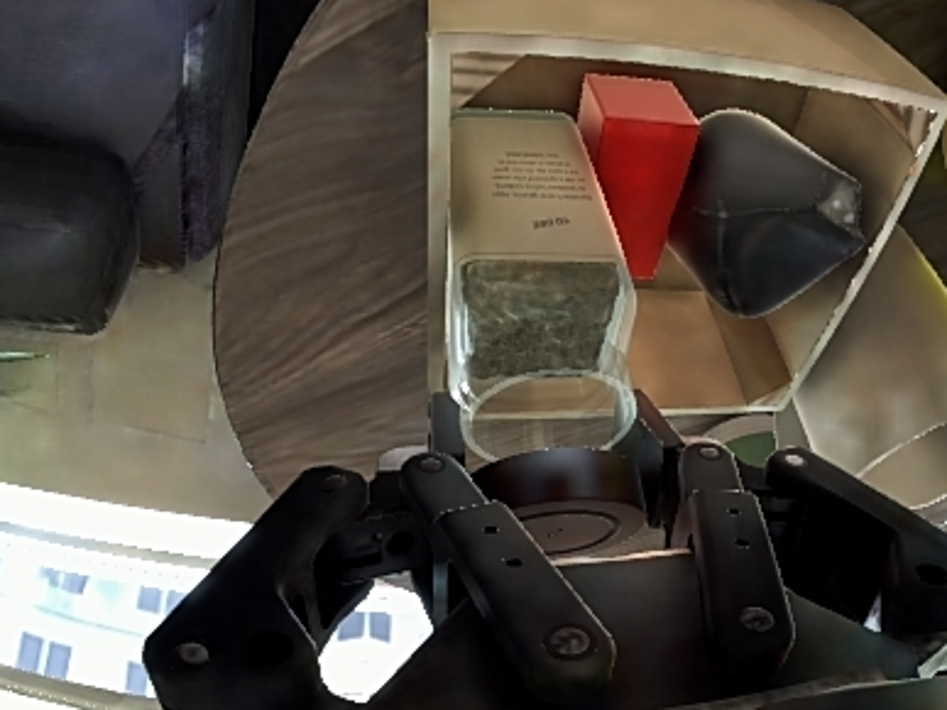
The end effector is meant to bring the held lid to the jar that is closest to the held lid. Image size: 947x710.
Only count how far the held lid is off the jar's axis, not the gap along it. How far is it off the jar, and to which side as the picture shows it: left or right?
2 mm to the left
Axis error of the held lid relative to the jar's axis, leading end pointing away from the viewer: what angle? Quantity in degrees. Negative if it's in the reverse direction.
-4
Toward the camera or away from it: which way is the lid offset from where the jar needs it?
Away
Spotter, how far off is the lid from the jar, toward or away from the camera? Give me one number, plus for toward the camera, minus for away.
-24 mm
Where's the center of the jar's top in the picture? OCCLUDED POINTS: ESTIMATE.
[550, 424]
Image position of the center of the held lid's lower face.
[549, 487]
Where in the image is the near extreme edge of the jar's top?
[542, 369]
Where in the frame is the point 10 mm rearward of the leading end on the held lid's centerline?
[553, 525]
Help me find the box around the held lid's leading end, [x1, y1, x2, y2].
[459, 446, 638, 519]
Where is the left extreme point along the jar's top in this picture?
[462, 436]
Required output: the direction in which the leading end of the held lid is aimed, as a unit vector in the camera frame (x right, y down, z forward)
[-0.01, -0.80, 0.60]
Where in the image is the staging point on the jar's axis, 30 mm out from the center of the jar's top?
[566, 552]
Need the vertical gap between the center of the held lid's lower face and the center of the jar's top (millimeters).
3 mm
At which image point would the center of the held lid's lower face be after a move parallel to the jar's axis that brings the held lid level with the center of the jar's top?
[548, 476]
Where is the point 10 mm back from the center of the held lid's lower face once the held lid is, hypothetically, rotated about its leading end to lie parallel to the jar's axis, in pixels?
[554, 524]
